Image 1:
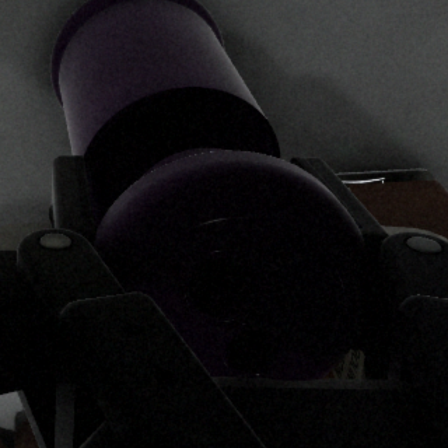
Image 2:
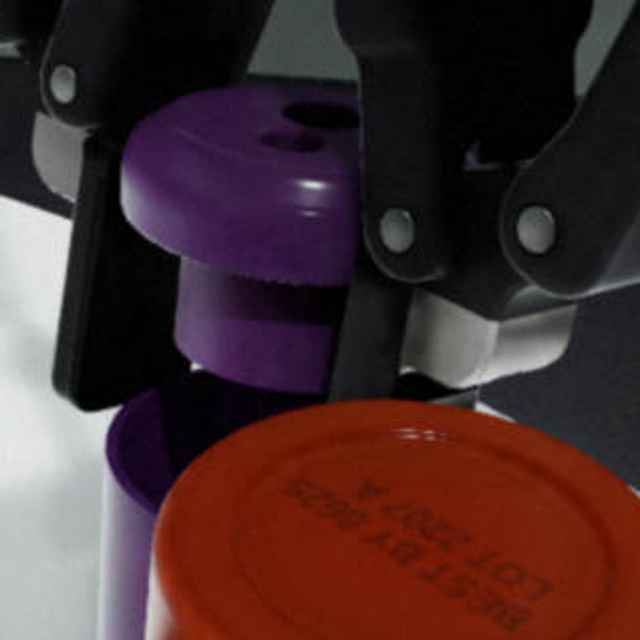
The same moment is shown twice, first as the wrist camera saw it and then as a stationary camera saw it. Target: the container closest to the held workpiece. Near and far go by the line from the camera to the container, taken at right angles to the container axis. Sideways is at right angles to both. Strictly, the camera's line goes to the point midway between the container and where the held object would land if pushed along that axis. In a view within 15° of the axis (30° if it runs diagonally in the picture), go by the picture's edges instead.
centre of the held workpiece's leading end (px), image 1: [201, 216]
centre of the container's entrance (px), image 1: [180, 176]
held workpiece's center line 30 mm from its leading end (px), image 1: [236, 315]
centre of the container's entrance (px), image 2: [263, 448]
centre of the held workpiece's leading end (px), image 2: [284, 344]
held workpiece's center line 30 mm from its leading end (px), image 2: [311, 126]
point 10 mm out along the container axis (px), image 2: [269, 386]
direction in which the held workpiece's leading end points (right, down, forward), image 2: [-0.11, 0.91, 0.41]
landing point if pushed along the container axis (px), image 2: [275, 444]
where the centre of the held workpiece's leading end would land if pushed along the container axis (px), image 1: [182, 169]

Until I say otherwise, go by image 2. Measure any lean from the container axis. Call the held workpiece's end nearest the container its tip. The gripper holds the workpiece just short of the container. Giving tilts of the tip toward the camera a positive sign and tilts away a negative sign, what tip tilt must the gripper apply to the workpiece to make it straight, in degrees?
-8.3°

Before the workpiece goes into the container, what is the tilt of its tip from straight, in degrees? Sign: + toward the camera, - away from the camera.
+8.3°

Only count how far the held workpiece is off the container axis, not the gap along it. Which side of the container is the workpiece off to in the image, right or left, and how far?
Right, 1.5 mm

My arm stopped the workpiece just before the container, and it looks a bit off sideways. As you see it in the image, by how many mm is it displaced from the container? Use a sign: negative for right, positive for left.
-1.5 mm

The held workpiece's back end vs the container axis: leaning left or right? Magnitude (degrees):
right, 1.4°

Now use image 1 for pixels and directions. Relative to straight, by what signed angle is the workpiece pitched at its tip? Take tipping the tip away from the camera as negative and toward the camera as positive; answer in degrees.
-8.3°

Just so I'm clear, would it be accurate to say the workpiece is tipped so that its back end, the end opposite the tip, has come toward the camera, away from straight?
Yes
